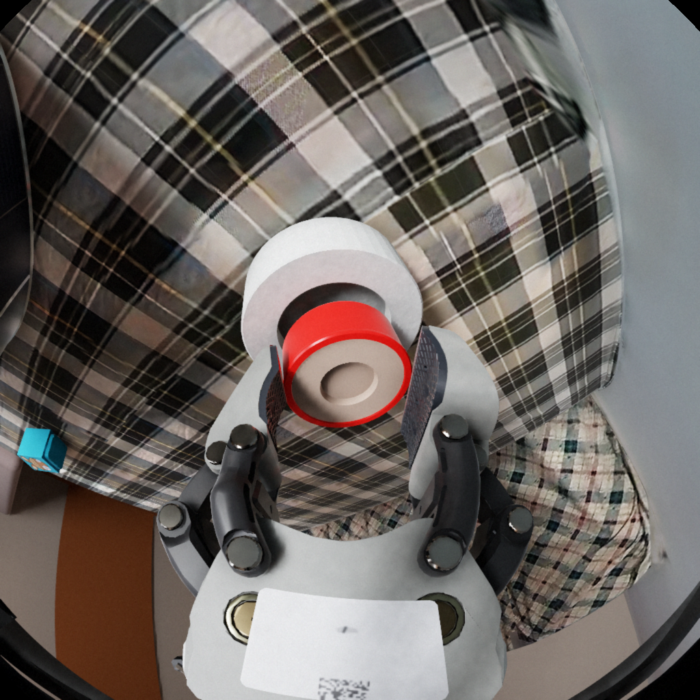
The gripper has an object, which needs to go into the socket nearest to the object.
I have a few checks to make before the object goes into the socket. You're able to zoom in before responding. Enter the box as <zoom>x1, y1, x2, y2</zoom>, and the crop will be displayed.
<zoom>220, 250, 440, 470</zoom>
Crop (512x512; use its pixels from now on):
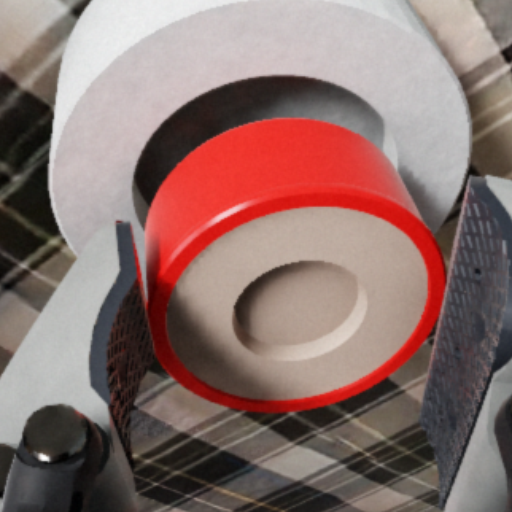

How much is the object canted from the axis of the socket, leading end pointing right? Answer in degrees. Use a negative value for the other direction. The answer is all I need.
-1

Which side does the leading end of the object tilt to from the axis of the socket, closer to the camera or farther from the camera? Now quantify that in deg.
farther, 7°

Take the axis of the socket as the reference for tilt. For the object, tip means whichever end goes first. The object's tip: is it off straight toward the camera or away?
Away, by 7°.

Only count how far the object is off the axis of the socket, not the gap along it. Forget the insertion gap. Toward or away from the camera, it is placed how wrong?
Too far away from the camera

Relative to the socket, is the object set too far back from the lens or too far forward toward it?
Too far back from the lens, 5.9 mm.
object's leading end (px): [277, 230]
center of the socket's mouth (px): [267, 188]
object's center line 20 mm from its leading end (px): [296, 299]
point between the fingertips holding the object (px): [294, 229]
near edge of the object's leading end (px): [251, 118]
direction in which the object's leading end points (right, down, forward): [-0.19, -0.61, 0.77]
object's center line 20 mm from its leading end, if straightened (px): [296, 308]
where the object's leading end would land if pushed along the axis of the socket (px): [272, 209]
